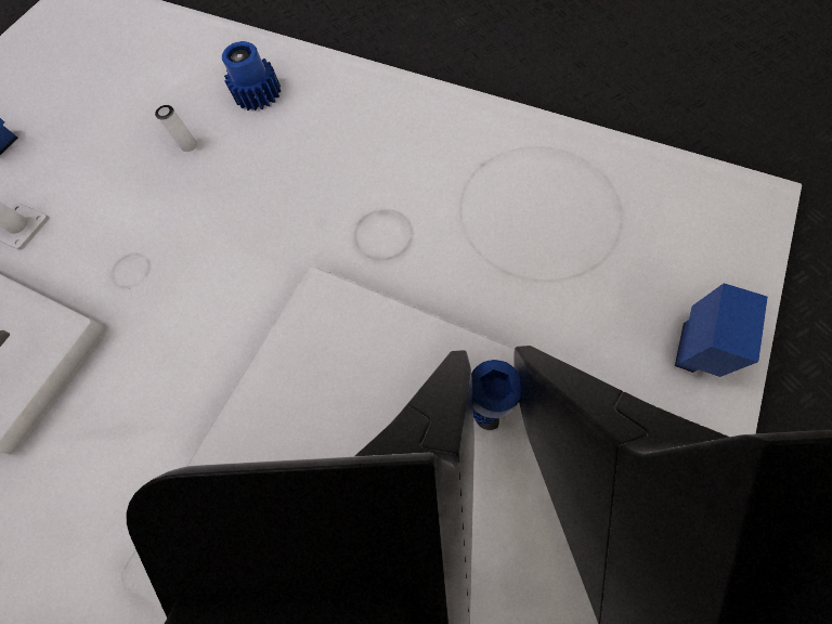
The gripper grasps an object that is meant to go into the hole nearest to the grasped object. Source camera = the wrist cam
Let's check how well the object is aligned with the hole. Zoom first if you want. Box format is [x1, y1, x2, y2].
[420, 350, 530, 460]
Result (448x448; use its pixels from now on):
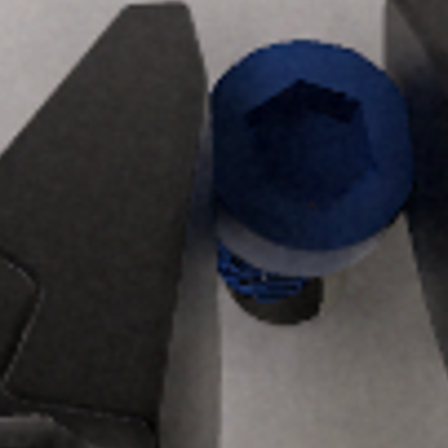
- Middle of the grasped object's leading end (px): (263,244)
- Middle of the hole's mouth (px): (283,261)
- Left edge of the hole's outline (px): (221,262)
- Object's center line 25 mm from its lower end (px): (304,153)
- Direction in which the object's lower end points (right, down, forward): [0.05, 0.42, 0.91]
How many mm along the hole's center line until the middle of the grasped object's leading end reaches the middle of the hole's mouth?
Hard to tell when looking along the axis: roughly 0 to 11 mm. A side view would help.
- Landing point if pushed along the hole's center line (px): (261,247)
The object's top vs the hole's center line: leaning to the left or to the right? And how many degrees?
Right, 1 deg
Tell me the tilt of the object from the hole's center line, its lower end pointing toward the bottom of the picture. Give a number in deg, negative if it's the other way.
3
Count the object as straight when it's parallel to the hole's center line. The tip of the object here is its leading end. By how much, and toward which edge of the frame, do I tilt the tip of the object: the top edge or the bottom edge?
3° toward the top edge
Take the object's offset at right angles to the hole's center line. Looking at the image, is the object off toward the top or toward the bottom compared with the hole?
It's off toward the top of the image.
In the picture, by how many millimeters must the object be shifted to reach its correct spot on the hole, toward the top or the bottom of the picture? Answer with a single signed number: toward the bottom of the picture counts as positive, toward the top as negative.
+1.0 mm
